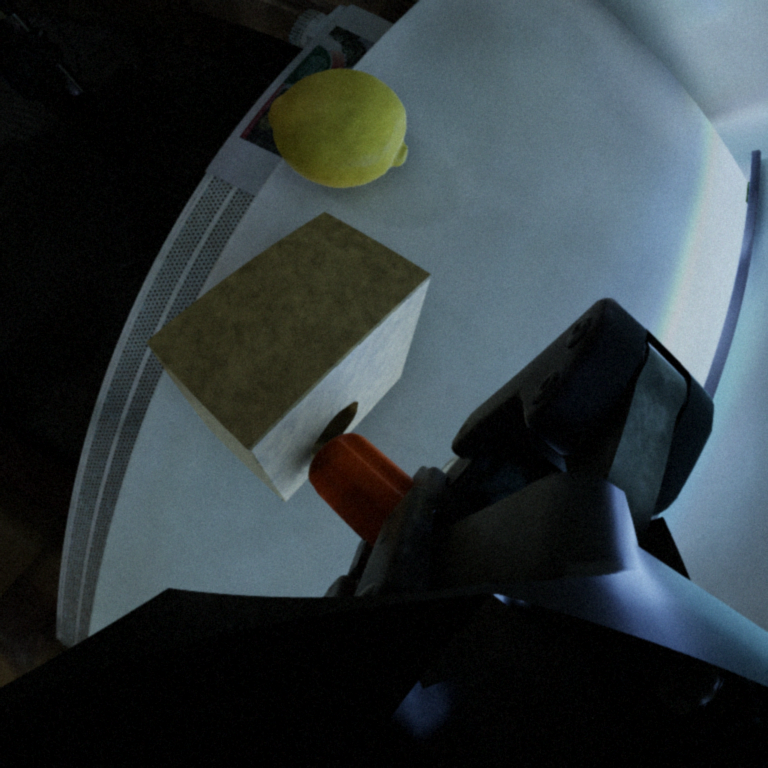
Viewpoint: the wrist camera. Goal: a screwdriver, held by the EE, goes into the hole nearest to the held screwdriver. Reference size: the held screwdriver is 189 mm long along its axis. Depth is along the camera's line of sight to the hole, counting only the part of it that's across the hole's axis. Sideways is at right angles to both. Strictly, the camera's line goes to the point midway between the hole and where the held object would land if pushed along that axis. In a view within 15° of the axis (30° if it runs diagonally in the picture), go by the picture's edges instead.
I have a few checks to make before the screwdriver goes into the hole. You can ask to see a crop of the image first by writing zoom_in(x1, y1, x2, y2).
zoom_in(240, 380, 410, 550)
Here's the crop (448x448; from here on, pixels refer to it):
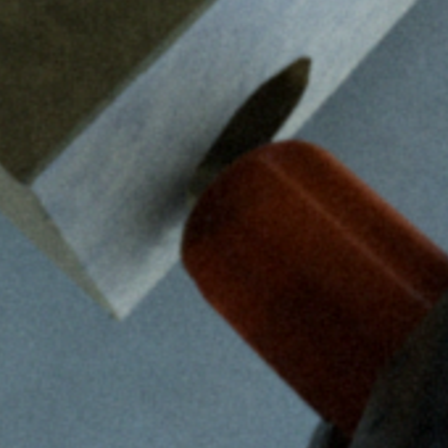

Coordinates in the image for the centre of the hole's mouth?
[250, 134]

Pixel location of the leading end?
[242, 203]

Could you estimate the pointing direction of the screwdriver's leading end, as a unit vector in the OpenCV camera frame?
[-0.69, -0.51, 0.51]

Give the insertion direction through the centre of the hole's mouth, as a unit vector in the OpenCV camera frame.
[-0.78, -0.59, 0.22]

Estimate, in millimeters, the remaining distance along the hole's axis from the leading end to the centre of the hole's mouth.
6 mm

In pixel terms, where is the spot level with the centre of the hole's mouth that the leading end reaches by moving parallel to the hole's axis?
[213, 178]

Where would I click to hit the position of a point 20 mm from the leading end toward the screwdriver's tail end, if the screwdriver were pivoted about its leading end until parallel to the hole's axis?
[343, 285]

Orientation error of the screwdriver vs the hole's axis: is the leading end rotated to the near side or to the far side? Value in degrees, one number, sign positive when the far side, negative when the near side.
+18.0

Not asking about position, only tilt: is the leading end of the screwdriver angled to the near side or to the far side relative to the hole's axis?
Far side

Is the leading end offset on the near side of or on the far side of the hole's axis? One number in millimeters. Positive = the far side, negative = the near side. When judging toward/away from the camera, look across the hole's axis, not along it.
0

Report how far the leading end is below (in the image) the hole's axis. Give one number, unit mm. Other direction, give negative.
+9
